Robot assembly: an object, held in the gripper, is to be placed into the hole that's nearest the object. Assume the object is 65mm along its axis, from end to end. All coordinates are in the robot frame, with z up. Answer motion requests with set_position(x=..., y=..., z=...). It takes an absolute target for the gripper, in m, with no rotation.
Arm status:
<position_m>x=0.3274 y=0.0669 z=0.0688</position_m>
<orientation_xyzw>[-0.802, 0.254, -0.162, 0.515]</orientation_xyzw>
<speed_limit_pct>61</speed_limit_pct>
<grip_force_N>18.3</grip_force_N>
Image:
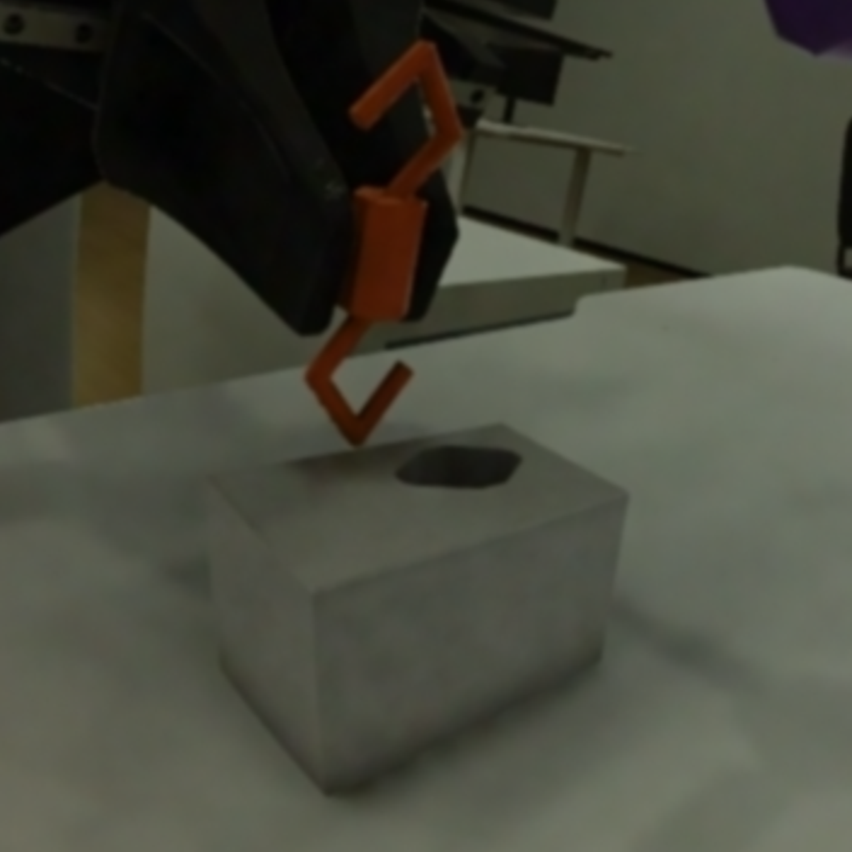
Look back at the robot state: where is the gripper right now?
x=0.3274 y=0.0669 z=0.0688
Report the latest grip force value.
18.3 N
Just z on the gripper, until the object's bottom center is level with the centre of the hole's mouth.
set_position(x=0.3274, y=0.0669, z=0.0664)
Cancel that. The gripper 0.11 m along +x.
set_position(x=0.4374, y=0.0669, z=0.0688)
